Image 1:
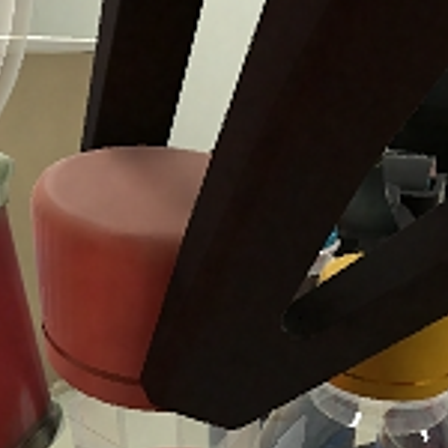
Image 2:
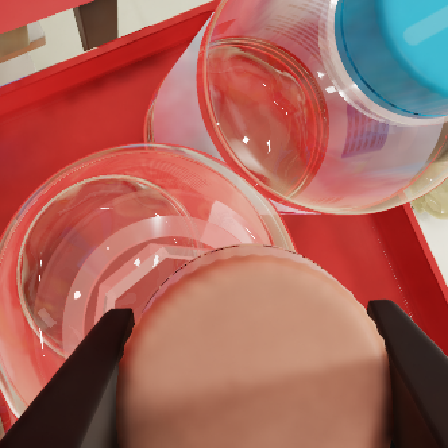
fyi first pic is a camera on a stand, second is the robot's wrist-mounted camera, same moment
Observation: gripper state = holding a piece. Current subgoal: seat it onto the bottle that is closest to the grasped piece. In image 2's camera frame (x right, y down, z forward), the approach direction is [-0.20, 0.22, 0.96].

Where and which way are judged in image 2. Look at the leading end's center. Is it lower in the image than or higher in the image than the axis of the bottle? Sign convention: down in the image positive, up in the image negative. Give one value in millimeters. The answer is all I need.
2.6
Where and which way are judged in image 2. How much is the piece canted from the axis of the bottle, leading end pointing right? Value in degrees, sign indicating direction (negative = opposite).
10
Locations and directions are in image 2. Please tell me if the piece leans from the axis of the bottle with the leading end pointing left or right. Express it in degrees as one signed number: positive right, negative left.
10
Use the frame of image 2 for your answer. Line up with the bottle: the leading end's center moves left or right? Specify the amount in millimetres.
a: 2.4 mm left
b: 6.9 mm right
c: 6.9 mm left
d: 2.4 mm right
c
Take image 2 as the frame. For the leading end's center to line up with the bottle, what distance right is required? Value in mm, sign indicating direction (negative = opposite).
-6.9
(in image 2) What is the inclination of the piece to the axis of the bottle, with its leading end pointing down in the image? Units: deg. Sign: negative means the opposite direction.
-1
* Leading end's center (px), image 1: (163, 336)
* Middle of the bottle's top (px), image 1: (163, 406)
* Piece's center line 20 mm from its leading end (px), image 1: (167, 189)
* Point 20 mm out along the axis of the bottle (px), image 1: (154, 252)
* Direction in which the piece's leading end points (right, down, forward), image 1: [-0.12, 0.79, 0.60]
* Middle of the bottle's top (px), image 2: (188, 340)
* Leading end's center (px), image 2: (250, 367)
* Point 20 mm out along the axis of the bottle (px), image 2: (213, 364)
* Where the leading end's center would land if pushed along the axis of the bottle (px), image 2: (240, 359)
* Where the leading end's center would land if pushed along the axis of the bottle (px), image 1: (165, 377)
